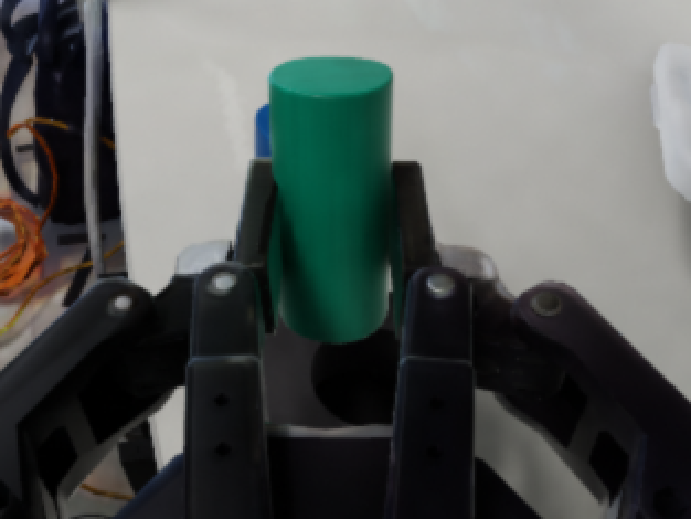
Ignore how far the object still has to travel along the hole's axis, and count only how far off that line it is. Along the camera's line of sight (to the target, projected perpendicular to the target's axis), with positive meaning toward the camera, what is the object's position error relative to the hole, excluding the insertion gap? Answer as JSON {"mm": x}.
{"mm": -4.0}

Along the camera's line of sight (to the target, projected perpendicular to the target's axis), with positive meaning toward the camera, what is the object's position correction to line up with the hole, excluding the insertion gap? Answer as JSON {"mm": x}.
{"mm": 4.0}

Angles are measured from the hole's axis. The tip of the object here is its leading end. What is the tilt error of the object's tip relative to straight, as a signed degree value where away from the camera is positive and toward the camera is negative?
-18°

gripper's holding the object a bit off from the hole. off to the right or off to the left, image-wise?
to the left

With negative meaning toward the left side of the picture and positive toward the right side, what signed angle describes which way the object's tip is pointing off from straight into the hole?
+8°

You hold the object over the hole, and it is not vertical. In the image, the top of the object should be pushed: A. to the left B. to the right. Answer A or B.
B

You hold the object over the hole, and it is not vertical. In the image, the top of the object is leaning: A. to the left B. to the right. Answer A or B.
A
